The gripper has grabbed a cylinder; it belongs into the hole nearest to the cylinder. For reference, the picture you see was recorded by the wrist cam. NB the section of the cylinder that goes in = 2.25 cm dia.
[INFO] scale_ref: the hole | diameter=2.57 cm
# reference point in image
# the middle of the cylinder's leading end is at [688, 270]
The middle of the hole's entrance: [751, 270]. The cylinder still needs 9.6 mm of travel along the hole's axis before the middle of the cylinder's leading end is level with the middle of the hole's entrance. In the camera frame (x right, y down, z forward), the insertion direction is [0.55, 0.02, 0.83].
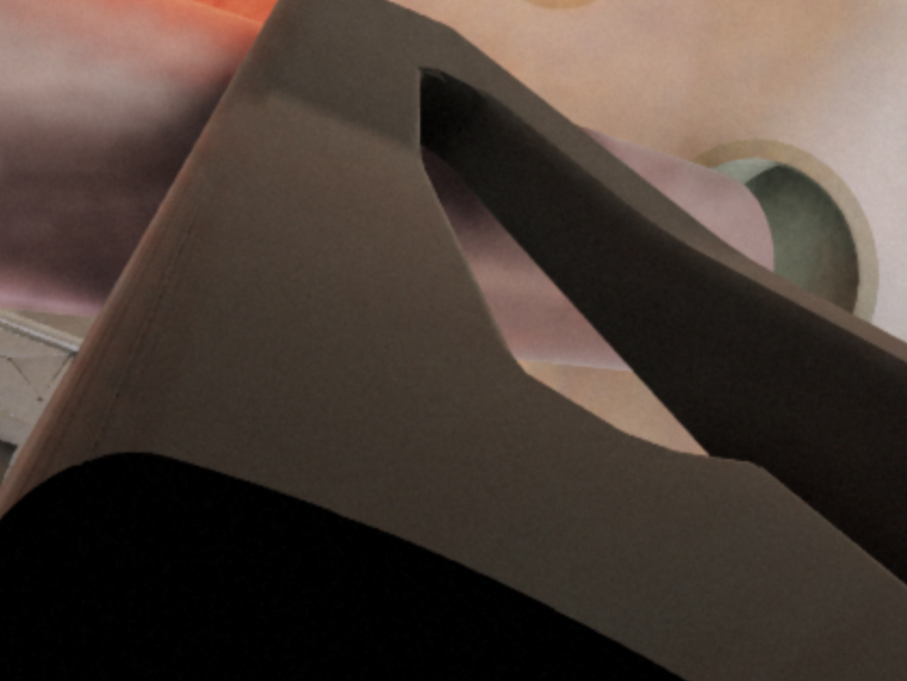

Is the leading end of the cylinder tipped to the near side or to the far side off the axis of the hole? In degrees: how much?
Near side, 9 deg

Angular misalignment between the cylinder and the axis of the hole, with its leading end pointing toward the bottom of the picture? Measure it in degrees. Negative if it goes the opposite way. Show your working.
Leading end at [688, 270]
50 mm back along its center line: [259, 180]
If it were straight, that would be at [322, 309]
The difference has a component of 140.6 px toward the top of the picture
At about 13.91 px/mm, that's 140.6 / 13.91 = 10.1 mm
Its rear end leans asin(10.1 / 50) = 12° that way, so its leading end points toward the bottom of the picture
=> 12

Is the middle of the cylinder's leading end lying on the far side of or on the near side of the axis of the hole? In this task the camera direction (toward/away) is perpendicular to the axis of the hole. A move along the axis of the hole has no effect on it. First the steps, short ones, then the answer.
Leading end at [688, 270], hole at [751, 270]
Gap along the axis ≈ 9.6 mm
Pushed straight in, it lands at [730, 266]
Its miss has a component of 20.6 px to the far side
Scale that way ≈ 7.74 px/mm
Offset = 20.6 / 7.74 = 2.7 mm
=> Far side

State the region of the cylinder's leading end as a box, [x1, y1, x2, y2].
[613, 168, 773, 376]

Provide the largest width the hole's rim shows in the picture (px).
226 px

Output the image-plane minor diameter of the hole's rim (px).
201 px

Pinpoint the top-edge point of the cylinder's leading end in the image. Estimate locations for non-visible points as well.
[689, 169]

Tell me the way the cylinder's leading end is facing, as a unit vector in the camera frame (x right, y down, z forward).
[0.68, 0.19, 0.70]

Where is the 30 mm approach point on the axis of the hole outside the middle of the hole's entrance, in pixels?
[601, 288]
